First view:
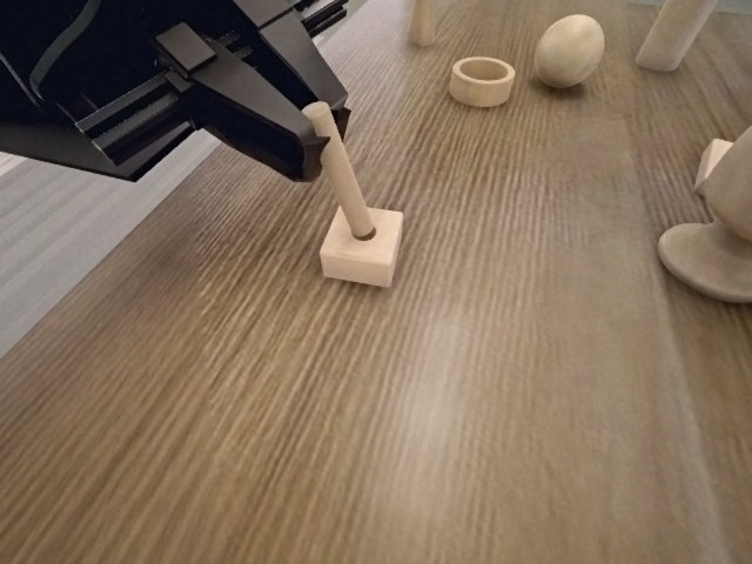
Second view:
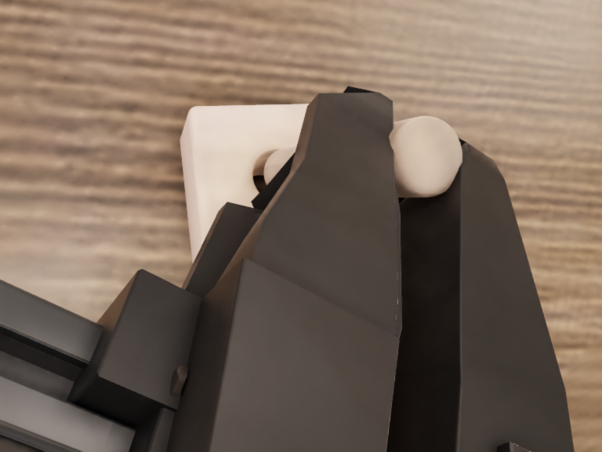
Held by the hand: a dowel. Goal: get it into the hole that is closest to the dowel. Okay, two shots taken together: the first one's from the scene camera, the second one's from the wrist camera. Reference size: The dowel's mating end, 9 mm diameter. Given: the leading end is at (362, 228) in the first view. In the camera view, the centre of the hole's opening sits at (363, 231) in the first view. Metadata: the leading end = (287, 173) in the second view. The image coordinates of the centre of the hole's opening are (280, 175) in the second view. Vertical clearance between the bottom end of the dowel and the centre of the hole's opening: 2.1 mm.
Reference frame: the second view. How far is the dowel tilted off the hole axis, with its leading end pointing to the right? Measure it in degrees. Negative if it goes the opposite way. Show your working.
Leading end at (287, 173)
30 mm back along its center line: (356, 161)
If it were straight, that would be at (343, 107)
The difference has a component of 14.2 px to the right
At about 6.96 px/mm, that's 14.2 / 6.96 = 2.0 mm
Its rear end leans asin(2.0 / 30) = 4° that way, so its leading end points to the left
Answer: -4
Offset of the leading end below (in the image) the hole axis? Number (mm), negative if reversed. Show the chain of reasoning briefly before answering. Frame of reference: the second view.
Leading end at (287, 173), hole at (280, 175)
Gap along the axis ≈ 2.1 mm
Pushed straight in, it lands at (284, 177)
Its miss has a component of 1.0 px toward the bottom of the picture
Scale that way ≈ 5.3 px/mm
Offset = 1.0 / 5.3 = 0.2 mm
Answer: 0.2
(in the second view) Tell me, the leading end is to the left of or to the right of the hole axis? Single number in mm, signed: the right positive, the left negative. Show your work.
Leading end at (287, 173), hole at (280, 175)
Gap along the axis ≈ 2.1 mm
Pushed straight in, it lands at (284, 177)
Its miss has a component of 4.4 px to the right
Scale that way ≈ 5.4 px/mm
Offset = 4.4 / 5.4 = 0.8 mm
Answer: 0.8
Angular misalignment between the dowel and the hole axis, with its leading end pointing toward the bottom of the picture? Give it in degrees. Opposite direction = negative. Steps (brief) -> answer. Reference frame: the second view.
Leading end at (287, 173)
30 mm back along its center line: (356, 161)
If it were straight, that would be at (343, 107)
The difference has a component of 50.6 px toward the bottom of the picture
At about 6.9 px/mm, that's 50.6 / 6.9 = 7.3 mm
Its rear end leans asin(7.3 / 30) = 14° that way, so its leading end points toward the top of the picture
Answer: -14
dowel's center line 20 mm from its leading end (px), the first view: (347, 188)
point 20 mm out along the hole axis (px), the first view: (362, 191)
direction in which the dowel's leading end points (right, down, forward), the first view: [0.25, 0.60, 0.76]
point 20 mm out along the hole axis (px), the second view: (312, 136)
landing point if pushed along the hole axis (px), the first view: (362, 232)
